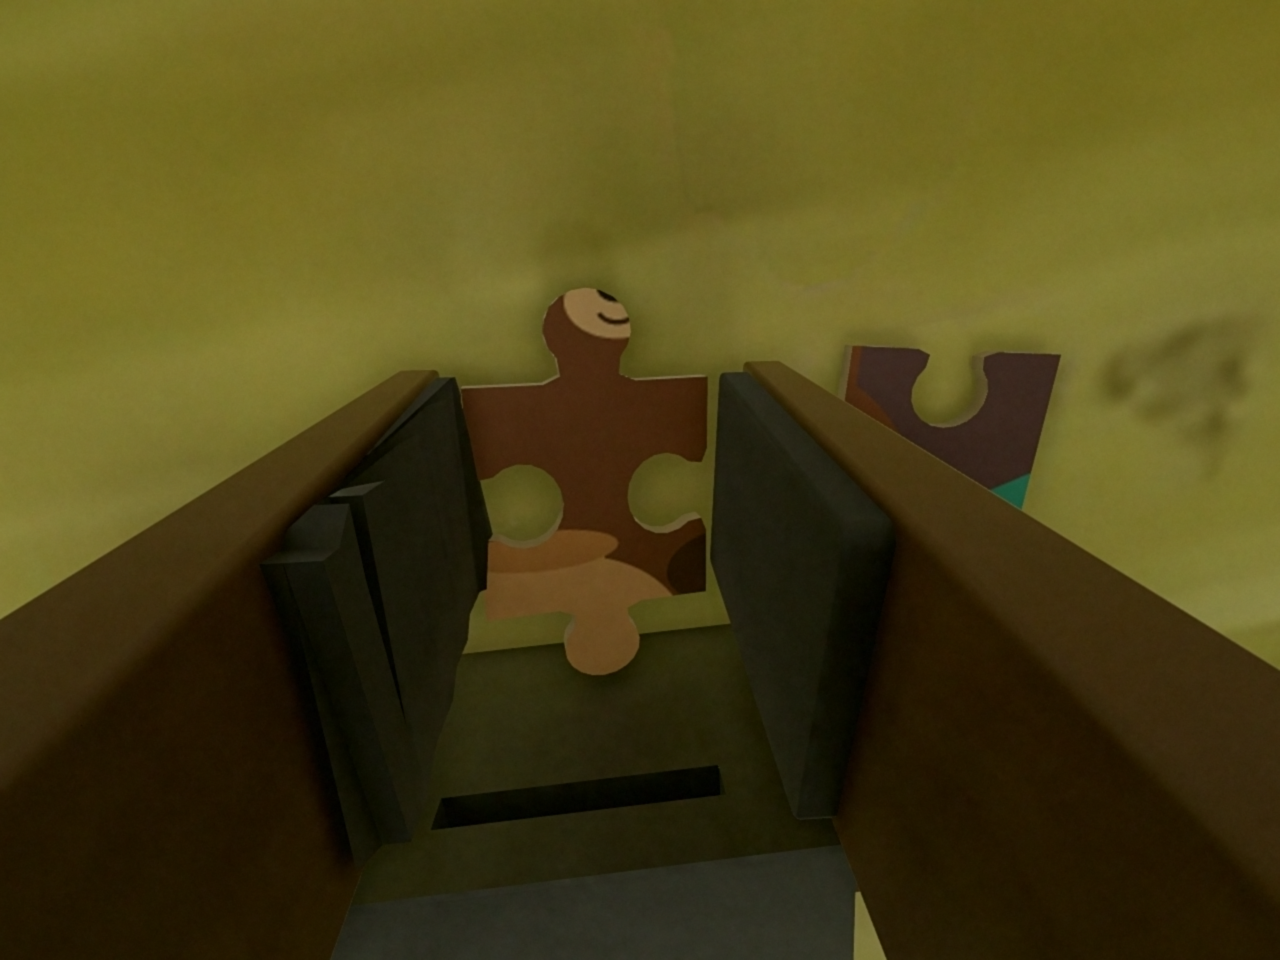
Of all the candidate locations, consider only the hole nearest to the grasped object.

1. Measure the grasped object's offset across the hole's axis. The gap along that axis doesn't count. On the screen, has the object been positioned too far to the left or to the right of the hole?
It has been positioned too far to the right.
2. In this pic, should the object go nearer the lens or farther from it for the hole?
Nearer
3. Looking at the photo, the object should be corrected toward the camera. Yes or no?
Yes
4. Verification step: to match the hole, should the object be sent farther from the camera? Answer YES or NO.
NO
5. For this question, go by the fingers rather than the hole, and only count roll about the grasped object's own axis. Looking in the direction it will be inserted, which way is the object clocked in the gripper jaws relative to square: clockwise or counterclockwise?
Counterclockwise
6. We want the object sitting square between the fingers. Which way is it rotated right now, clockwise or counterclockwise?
Right now it's rotated counterclockwise, by 9.5°.
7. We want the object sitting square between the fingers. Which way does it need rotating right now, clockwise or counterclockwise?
It needs rotating clockwise, by 9.5°.
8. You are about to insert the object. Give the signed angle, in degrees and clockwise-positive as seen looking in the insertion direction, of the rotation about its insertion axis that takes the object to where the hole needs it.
+10.1°
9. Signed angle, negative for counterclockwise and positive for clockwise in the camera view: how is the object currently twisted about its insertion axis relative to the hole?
-10.1°
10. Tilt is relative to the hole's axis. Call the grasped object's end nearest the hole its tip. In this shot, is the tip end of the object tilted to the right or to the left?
It's tilted to the left.
